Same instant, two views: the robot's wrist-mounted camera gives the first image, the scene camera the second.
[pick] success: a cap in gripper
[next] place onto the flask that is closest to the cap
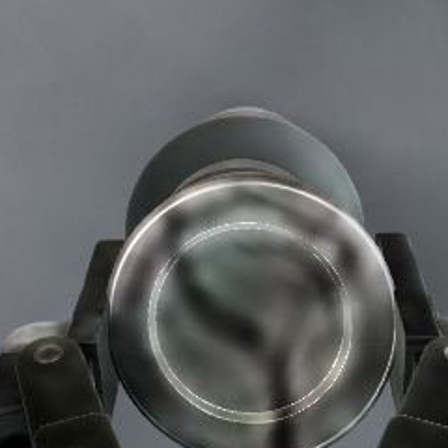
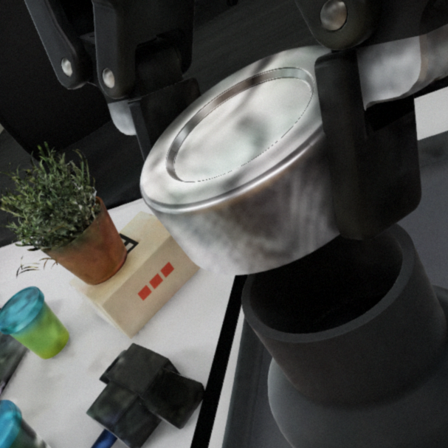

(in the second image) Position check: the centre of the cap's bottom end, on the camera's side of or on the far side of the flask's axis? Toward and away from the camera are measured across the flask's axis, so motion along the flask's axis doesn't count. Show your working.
Leading end at [277, 192], flask at [320, 273]
Gap along the axis ≈ 28.1 mm
Pushed straight on, it lands at [318, 266]
Its miss has a component of 7.5 px away from the camera
Scale that way ≈ 2.3 px/mm
Offset = 7.5 / 2.3 = 3.3 mm
Answer: far side
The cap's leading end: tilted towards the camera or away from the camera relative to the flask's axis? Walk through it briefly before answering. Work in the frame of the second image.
Leading end at [277, 192]
20 mm back along its center line: [241, 134]
If it were straight, that would be at [243, 131]
The difference has a component of 1.2 px towards the camera
At about 1.77 px/mm, that's 1.2 / 1.77 = 0.7 mm
Its rear end leans asin(0.7 / 20) = 2° that way, so its leading end points away from the camera
Answer: away
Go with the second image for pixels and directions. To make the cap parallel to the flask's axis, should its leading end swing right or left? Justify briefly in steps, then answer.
Leading end at [277, 192]
20 mm back along its center line: [241, 134]
If it were straight, that would be at [243, 131]
The difference has a component of 3.0 px left
At about 4.4 px/mm, that's 3.0 / 4.4 = 0.7 mm
Its rear end leans asin(0.7 / 20) = 2° that way, so its leading end points right
Answer: left
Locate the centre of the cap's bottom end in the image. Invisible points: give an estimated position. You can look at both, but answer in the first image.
[249, 300]
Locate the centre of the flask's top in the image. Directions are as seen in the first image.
[240, 264]
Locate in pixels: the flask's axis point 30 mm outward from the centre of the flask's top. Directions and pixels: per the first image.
[238, 290]
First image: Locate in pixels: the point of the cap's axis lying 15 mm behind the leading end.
[248, 314]
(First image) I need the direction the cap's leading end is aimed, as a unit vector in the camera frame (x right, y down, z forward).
[0.15, -0.04, 0.99]
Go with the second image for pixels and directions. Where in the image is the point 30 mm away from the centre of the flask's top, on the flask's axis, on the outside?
[275, 194]
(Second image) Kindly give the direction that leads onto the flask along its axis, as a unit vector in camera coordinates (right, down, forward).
[0.57, 0.65, 0.50]
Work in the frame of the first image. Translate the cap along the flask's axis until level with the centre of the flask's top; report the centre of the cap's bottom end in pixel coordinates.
[249, 274]
